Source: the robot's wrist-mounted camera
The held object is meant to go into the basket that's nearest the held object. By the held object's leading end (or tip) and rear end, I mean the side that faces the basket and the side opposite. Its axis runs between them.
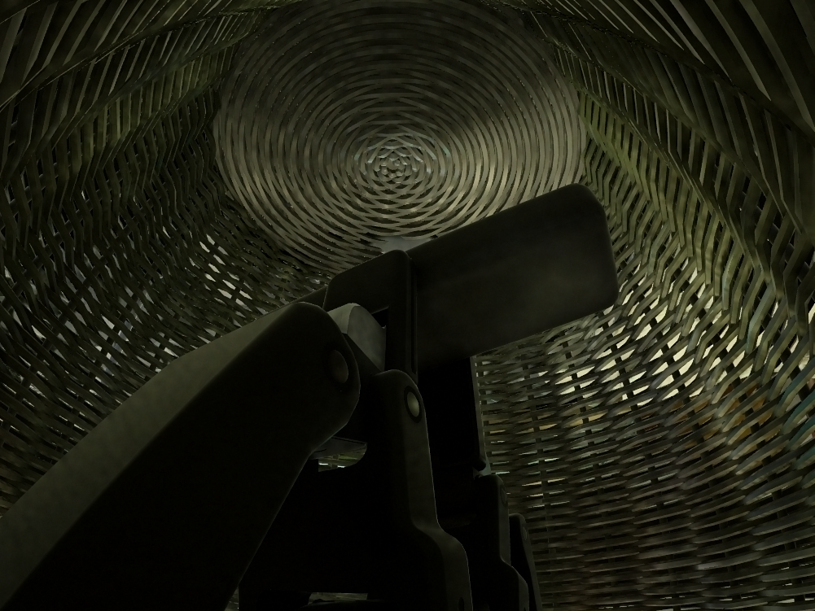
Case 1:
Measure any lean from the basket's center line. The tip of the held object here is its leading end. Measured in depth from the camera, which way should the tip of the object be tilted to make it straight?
Toward the camera
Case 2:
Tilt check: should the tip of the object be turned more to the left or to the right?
right
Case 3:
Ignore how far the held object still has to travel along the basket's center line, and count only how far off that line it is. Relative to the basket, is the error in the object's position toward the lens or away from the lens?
Toward the lens
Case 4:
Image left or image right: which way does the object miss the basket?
Image right
